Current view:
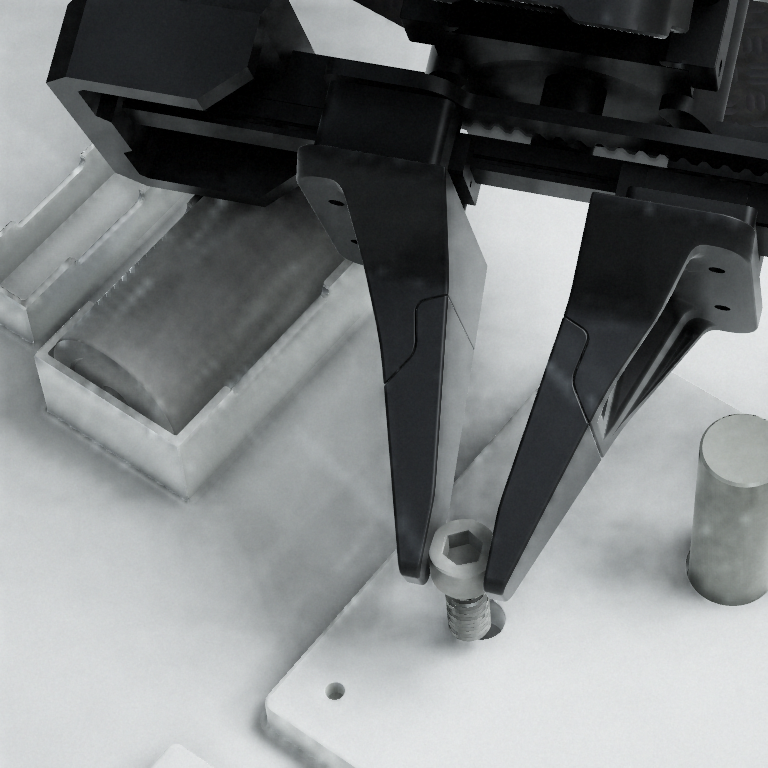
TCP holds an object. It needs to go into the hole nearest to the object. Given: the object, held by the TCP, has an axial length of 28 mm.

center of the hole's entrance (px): [481, 618]
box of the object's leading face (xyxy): [448, 605, 491, 643]
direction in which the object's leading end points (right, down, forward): [0.07, 0.57, 0.82]
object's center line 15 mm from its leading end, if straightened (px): [468, 584]

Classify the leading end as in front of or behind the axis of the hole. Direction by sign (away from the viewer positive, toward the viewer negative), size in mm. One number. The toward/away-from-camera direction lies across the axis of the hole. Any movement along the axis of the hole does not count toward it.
-3.5

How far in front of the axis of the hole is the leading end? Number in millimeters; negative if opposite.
+3.5

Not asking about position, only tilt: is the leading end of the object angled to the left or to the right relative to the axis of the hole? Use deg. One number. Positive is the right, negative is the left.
+1

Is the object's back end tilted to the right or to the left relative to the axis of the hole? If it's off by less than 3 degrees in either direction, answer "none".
none
